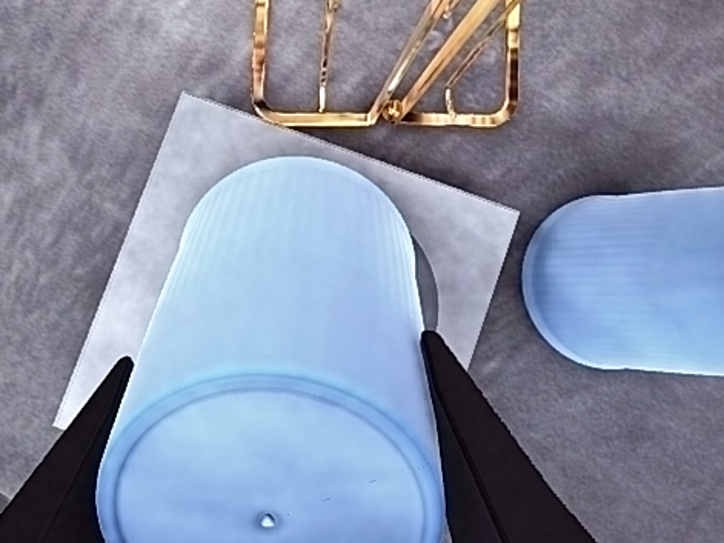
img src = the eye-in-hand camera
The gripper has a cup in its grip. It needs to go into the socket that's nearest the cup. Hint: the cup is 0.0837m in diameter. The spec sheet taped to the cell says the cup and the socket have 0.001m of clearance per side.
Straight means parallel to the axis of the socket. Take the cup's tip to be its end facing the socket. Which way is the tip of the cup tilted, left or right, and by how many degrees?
Right, 3.2 degrees
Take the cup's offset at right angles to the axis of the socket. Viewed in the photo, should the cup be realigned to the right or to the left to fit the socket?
Right
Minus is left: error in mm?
-12.8 mm
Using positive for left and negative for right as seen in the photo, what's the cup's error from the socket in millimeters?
+12.8 mm
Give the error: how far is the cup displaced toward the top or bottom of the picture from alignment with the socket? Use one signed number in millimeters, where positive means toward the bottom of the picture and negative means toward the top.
-12.1 mm
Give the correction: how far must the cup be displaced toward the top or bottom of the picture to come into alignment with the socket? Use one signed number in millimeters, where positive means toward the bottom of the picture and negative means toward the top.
+12.1 mm
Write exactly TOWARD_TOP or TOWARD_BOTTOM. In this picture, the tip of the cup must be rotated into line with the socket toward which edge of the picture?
TOWARD_BOTTOM
